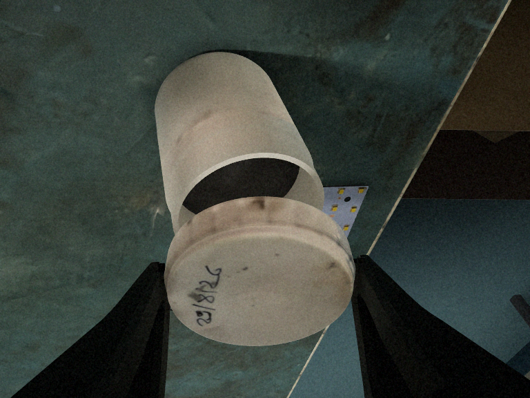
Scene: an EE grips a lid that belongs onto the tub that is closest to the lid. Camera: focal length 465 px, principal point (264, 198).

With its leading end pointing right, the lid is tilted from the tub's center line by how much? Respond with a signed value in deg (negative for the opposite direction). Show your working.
Leading end at (259, 261)
10 mm back along its center line: (260, 284)
If it were straight, that would be at (266, 284)
The difference has a component of 5.8 px left
At about 3.02 px/mm, that's 5.8 / 3.02 = 1.9 mm
Its back end leans asin(1.9 / 10) = 11° that way, so its leading end points right
So: 11

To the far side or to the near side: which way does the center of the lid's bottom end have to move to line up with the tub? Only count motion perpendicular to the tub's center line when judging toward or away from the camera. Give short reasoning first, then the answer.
Leading end at (259, 261), tub at (250, 214)
Gap along the axis ≈ 10.4 mm
Pushed straight on, it lands at (252, 239)
Its miss has a component of 23.8 px to the far side
Scale that way ≈ 1.88 px/mm
Offset = 23.8 / 1.88 = 12.7 mm
So: near side

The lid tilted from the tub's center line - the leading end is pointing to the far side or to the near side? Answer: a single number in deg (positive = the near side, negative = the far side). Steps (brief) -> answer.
If it were straight, the lid would be seen about 53° from end-on
It's seen about 50° from end-on
Its back end leans 53 - 50 = 3° to the near side, so its leading end points to the far side
So: -3

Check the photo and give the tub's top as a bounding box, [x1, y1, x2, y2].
[172, 152, 323, 265]

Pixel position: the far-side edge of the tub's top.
(264, 260)

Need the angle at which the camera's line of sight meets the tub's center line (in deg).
47 degrees

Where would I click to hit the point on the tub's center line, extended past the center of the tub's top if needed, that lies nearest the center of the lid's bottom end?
(258, 237)
